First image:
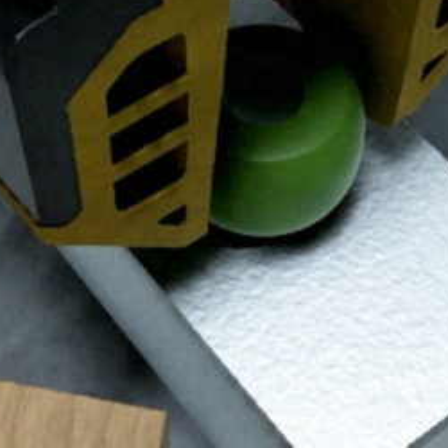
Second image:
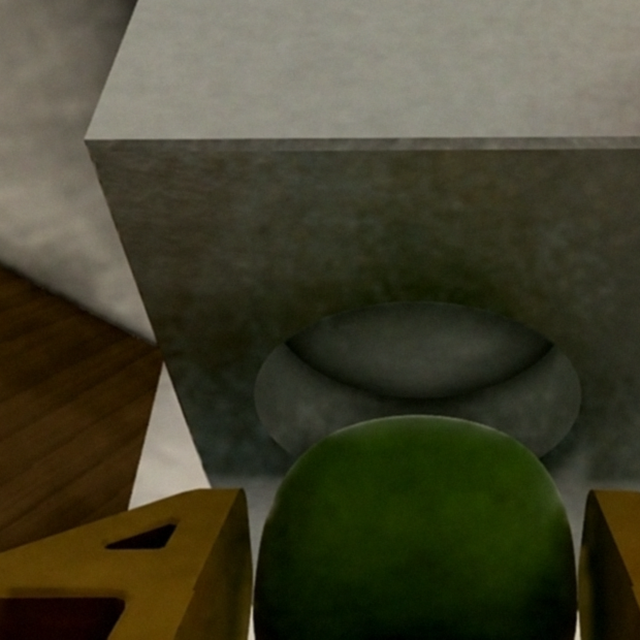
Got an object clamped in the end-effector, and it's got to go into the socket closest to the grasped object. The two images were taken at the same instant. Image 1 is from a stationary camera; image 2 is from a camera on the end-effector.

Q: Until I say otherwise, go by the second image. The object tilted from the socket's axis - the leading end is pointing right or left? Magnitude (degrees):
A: 0°
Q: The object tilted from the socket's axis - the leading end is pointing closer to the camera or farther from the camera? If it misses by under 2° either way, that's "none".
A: none
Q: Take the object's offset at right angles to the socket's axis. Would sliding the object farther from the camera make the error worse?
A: Yes
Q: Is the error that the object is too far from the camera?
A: Yes
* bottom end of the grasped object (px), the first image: [259, 165]
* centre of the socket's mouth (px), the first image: [235, 158]
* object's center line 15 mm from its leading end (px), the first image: [262, 109]
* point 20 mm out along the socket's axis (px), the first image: [236, 82]
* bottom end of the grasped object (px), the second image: [419, 479]
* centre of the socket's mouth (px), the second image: [419, 406]
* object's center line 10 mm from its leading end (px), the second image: [417, 579]
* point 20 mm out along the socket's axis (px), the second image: [415, 609]
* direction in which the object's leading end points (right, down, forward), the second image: [-0.02, -0.74, 0.67]
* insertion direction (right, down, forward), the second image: [-0.03, -0.72, 0.69]
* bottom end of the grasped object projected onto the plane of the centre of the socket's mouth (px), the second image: [420, 436]
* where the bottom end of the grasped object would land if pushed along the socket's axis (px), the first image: [258, 182]
